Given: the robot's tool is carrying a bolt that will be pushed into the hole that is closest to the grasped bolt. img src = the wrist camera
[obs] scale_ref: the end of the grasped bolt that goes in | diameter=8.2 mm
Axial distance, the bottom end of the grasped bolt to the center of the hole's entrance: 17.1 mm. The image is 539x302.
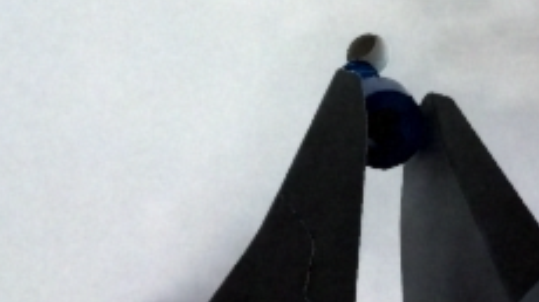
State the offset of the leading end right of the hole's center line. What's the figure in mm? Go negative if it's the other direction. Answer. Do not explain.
-5.7
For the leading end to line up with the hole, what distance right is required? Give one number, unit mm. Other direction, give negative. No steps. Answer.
5.7
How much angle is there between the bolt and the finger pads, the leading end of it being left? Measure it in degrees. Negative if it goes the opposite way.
-1
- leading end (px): (356, 80)
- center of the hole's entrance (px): (368, 55)
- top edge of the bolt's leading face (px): (356, 58)
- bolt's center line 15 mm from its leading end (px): (370, 103)
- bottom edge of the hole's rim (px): (368, 76)
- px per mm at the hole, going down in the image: 4.7
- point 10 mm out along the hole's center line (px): (378, 68)
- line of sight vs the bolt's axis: 18°
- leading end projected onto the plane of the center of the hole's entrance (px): (341, 56)
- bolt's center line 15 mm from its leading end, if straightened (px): (372, 106)
